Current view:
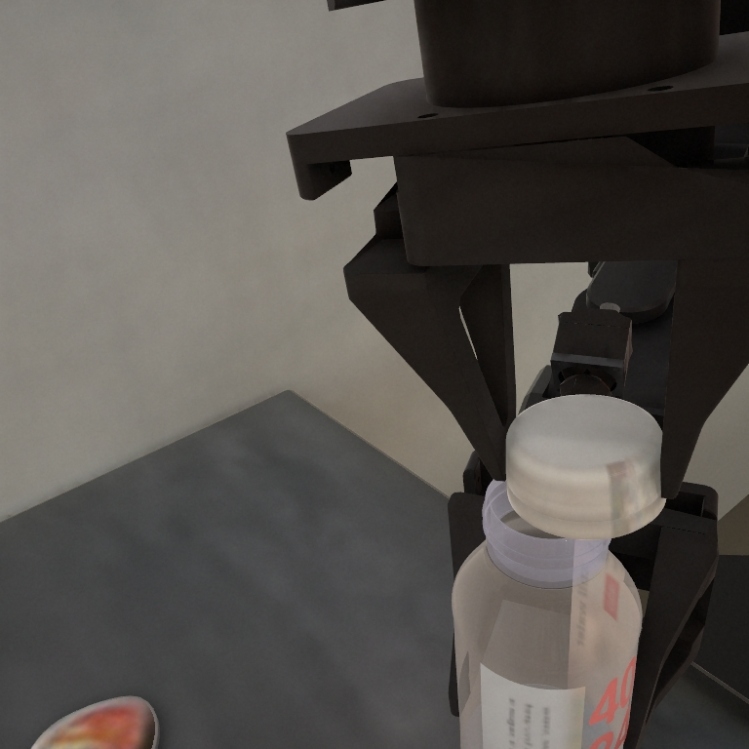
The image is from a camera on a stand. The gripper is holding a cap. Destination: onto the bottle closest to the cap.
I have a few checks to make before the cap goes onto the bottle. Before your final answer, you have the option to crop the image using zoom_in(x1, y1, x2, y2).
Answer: zoom_in(369, 290, 749, 670)
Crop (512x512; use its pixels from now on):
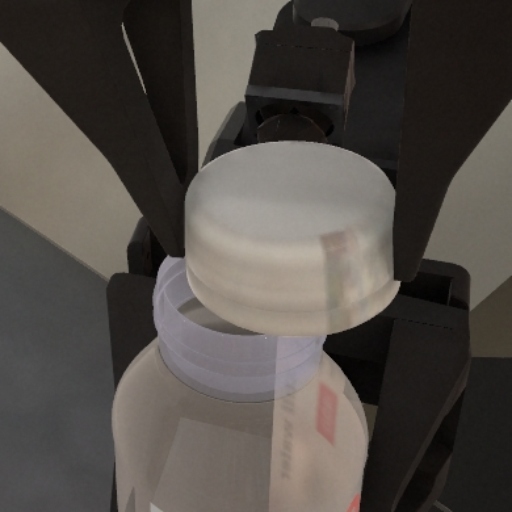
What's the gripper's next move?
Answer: Swing the cap's top 4 degrees to the right, pivoting on its bottom. Shift the cap 10.1 mm to the left and 1.9 mm away from the viewer. Then guide it straight on.
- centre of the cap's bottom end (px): [290, 271]
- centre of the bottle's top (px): [240, 280]
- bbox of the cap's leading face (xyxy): [187, 212, 400, 341]
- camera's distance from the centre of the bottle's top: 21.2 cm
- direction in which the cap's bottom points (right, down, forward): [0.17, 0.87, 0.46]
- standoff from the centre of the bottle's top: 5.0 mm
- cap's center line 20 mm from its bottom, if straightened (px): [295, 191]
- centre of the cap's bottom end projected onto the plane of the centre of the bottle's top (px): [289, 290]
